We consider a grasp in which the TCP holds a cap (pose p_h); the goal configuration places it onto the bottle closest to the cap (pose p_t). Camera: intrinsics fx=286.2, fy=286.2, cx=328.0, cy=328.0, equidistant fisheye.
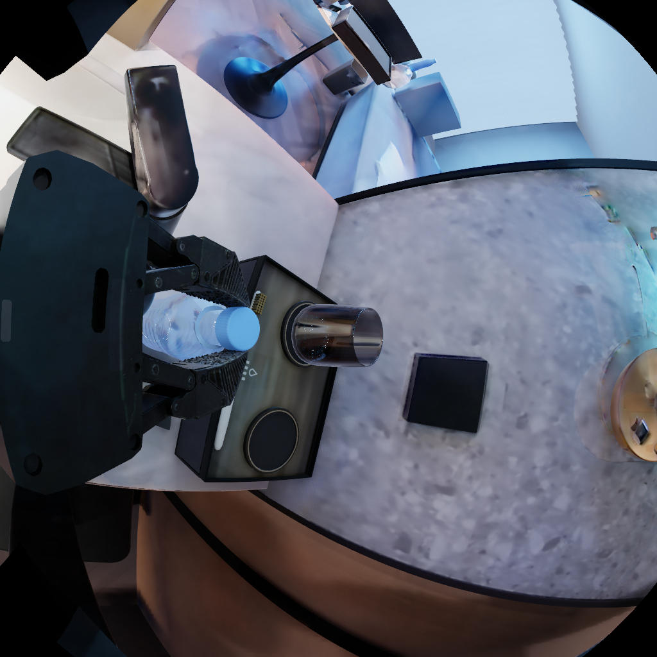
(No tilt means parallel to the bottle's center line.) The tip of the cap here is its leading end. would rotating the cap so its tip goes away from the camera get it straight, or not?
yes
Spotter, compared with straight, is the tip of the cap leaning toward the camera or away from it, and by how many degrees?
Toward the camera, 6.4°
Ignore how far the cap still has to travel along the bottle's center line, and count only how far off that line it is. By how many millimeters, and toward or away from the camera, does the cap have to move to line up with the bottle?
6.9 mm toward the camera.
